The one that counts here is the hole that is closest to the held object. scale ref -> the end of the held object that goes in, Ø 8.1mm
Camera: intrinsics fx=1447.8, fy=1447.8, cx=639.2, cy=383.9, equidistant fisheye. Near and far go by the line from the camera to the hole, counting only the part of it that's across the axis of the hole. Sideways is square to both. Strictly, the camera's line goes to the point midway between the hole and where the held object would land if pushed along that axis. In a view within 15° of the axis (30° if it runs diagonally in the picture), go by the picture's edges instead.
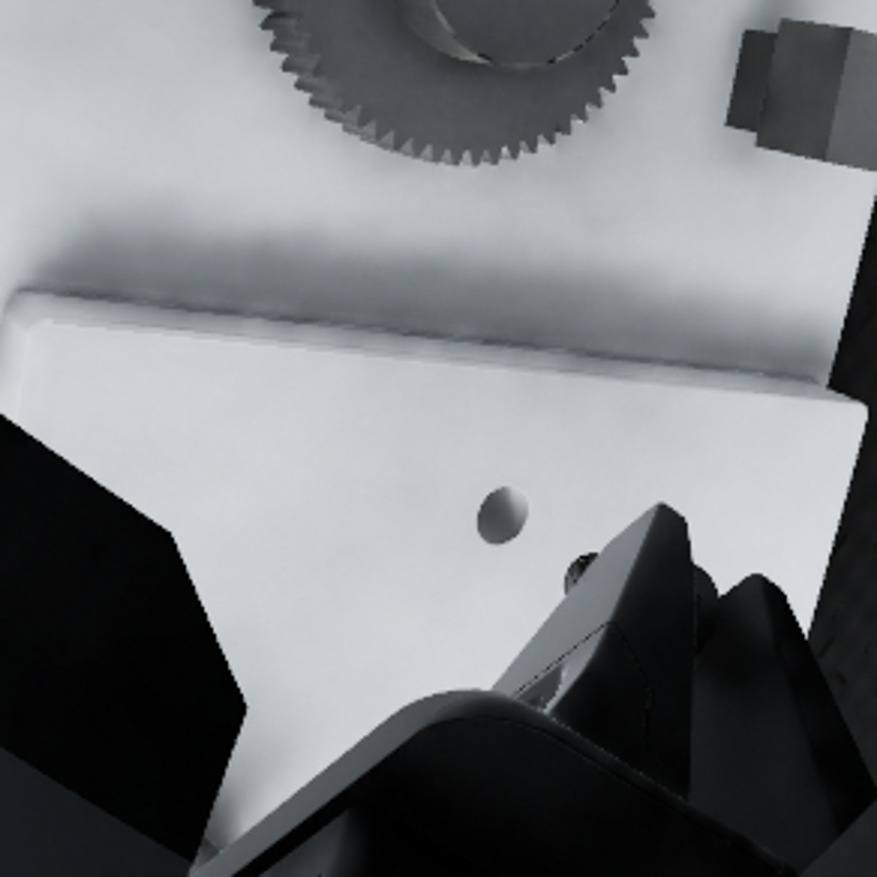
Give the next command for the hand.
Swing the held object's tail end 4.4° toward the bottom of the picture and 22.5° away from the viewer, pivoting on its leading end. Move the held object 1.6 mm toward the top of the picture. Then slide it straight in.
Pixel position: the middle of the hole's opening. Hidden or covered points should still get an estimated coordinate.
(503, 515)
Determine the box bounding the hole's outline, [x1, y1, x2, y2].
[477, 486, 528, 544]
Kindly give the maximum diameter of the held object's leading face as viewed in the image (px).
61 px
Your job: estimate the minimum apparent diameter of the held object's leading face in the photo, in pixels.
56 px
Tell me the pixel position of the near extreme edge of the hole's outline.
(483, 503)
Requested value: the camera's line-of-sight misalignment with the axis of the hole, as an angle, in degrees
39.7°
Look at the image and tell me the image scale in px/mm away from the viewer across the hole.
5.2
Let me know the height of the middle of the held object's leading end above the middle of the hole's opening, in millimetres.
23.1 mm
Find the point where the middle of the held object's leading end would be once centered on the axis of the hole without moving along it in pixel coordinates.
(596, 572)
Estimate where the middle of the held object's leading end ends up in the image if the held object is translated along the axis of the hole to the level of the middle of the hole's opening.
(497, 524)
